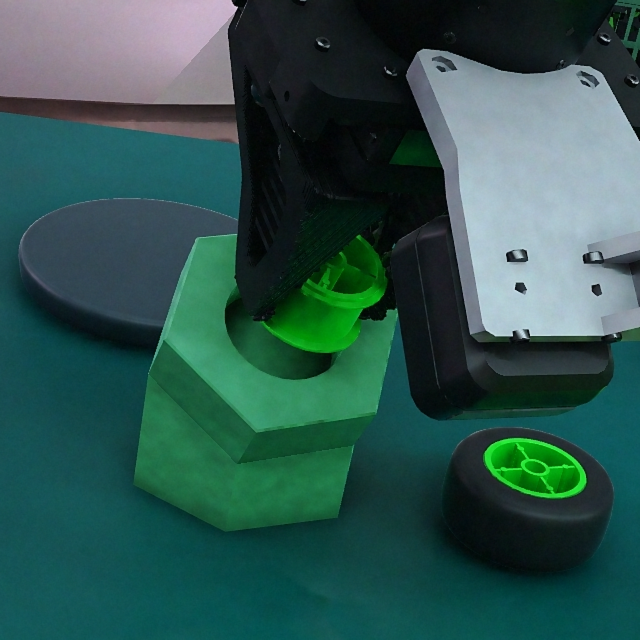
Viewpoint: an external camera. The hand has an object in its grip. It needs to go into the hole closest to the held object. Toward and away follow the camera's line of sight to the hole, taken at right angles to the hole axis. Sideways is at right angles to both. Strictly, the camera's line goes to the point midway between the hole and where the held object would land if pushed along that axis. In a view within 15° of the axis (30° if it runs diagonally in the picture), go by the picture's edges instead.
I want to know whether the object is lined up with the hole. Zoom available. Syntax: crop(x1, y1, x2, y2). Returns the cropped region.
crop(170, 200, 400, 430)
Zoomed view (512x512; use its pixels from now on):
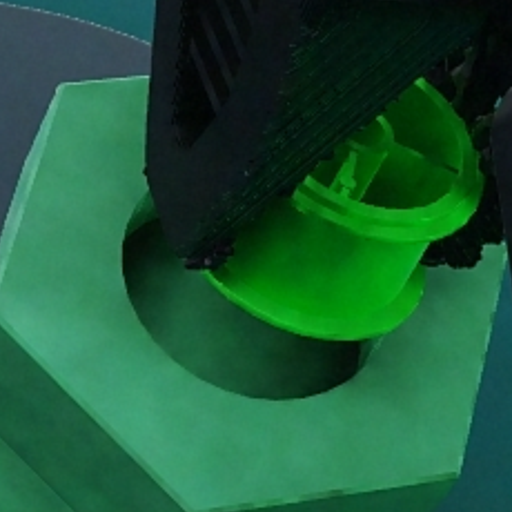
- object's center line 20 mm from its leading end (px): (355, 136)
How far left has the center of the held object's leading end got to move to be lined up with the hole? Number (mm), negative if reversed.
1.9
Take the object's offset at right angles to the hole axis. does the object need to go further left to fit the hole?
yes
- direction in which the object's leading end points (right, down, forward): [-0.39, 0.66, 0.64]
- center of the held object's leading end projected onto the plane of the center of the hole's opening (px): (276, 273)
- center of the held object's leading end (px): (293, 245)
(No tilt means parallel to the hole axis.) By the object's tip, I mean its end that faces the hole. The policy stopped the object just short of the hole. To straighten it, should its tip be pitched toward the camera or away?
Its tip should be pitched away from the camera.
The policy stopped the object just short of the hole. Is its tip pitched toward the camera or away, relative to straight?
Its tip is pitched toward the camera.
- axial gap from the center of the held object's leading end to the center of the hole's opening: 7.3 mm
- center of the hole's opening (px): (257, 275)
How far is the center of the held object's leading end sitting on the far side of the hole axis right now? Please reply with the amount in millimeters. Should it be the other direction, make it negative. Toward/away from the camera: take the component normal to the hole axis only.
1.8
